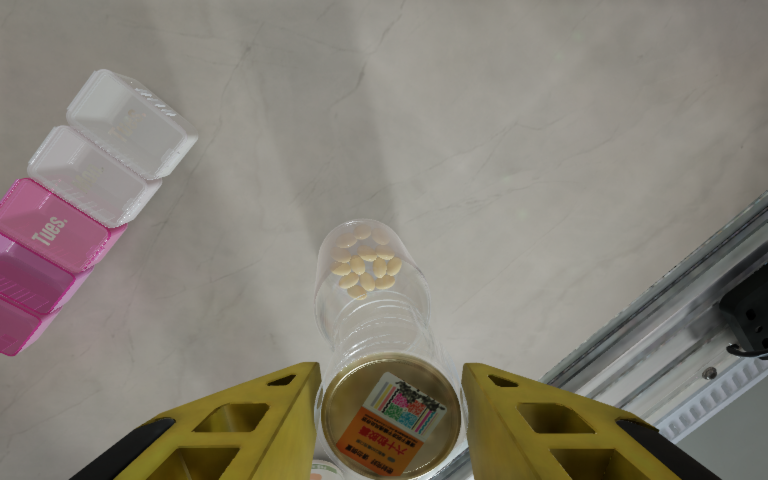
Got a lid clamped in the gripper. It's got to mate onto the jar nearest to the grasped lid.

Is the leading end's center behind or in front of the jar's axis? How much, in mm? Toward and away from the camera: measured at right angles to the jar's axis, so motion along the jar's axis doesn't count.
0 mm
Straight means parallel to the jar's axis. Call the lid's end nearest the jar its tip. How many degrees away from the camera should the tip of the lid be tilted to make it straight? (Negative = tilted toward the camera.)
-12°
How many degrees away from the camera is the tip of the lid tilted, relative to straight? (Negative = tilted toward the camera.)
12°
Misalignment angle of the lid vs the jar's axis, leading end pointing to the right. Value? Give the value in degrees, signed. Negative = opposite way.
9
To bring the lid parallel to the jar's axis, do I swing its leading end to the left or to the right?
left
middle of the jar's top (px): (385,357)
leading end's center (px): (391,385)
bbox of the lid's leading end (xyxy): [325, 322, 457, 445]
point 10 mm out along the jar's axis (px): (391,379)
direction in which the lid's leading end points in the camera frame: [0.04, -0.13, 0.99]
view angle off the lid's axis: 32°
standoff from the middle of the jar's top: 12 mm
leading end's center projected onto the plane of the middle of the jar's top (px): (384,358)
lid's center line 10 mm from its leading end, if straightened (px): (397,412)
